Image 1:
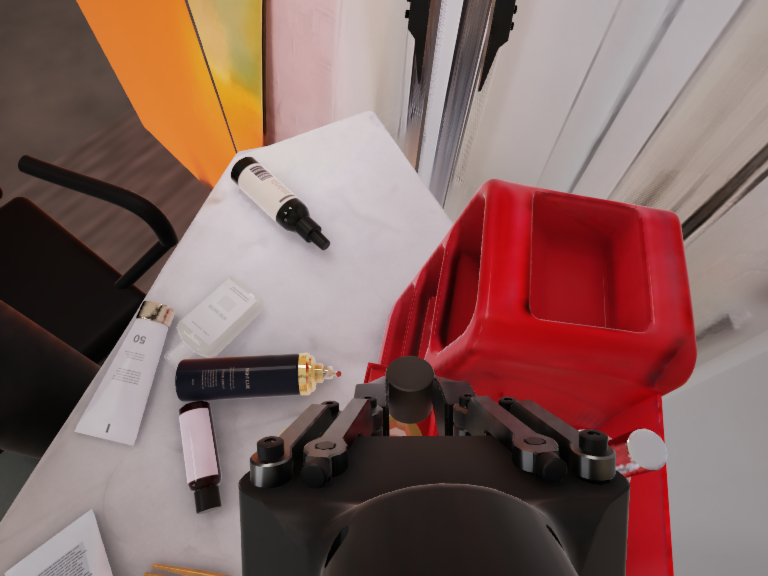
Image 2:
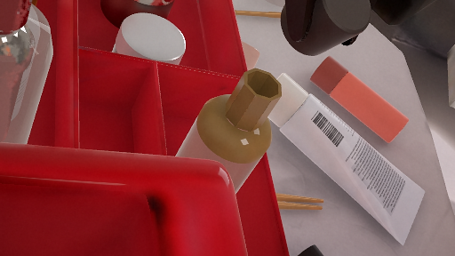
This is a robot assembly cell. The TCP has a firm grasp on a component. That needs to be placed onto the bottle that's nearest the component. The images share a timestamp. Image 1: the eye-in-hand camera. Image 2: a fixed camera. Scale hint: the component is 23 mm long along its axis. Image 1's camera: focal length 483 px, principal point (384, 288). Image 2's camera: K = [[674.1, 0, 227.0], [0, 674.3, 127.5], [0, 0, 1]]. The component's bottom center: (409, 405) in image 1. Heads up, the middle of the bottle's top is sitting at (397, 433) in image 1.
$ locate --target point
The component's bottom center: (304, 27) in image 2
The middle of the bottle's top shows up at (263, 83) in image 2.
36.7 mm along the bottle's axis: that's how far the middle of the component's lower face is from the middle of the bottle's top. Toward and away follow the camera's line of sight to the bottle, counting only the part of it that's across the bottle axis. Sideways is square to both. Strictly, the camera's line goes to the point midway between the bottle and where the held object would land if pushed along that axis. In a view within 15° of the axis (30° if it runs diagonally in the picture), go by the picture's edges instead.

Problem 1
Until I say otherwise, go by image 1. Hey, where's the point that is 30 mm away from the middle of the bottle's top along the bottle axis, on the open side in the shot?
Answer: (401, 421)
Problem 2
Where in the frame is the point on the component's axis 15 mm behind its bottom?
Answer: (409, 384)
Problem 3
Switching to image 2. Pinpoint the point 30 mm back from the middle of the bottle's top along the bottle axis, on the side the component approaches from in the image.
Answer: (297, 29)
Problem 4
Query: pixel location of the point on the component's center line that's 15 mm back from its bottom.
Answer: (331, 11)
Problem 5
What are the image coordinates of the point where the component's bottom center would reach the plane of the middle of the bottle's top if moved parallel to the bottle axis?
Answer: (260, 95)
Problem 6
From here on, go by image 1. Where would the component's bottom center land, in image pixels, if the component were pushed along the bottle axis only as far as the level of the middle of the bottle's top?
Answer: (403, 422)
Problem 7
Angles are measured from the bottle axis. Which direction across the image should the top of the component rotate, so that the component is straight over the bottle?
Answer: Right
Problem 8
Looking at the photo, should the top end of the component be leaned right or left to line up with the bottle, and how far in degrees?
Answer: Right, 3°
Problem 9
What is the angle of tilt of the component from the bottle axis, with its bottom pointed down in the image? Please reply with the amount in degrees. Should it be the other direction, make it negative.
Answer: 24
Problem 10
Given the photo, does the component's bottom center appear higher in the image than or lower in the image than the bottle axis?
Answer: Higher
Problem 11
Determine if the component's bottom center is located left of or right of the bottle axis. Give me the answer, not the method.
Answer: Right
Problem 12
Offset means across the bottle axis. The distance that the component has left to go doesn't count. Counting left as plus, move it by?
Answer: 4 mm
